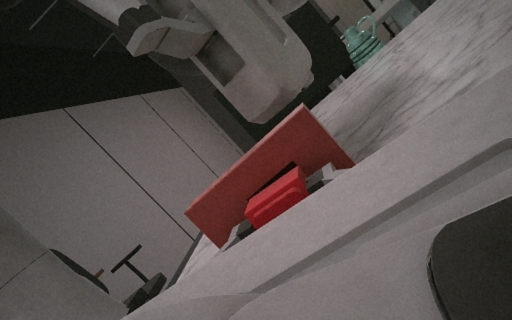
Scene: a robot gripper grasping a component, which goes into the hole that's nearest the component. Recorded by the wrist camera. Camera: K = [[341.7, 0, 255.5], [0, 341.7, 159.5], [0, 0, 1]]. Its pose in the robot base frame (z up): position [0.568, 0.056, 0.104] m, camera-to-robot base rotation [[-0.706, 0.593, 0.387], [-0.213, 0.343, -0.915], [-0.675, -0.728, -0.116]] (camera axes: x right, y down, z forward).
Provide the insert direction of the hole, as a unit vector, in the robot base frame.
[0.14, -0.99, 0.00]
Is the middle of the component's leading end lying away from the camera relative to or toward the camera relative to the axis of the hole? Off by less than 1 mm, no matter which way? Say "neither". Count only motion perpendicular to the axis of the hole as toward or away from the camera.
away
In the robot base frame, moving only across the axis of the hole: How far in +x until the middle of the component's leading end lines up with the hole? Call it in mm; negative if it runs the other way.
0
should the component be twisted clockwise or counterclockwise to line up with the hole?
counterclockwise
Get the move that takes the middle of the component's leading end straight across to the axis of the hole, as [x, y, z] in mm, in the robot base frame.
[-0.3, 0.0, 1.8]
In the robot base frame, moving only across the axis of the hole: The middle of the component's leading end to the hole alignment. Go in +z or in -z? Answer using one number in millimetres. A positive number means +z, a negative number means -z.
2
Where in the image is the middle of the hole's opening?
(289, 202)
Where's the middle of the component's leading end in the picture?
(291, 206)
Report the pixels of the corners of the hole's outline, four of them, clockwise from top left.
(246, 199), (292, 160), (334, 206), (287, 242)
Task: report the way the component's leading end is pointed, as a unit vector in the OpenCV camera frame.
[0.12, -0.26, 0.96]
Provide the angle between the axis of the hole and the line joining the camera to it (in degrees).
22
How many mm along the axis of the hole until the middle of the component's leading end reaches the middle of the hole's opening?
1 mm
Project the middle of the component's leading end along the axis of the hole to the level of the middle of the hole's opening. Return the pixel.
(291, 205)
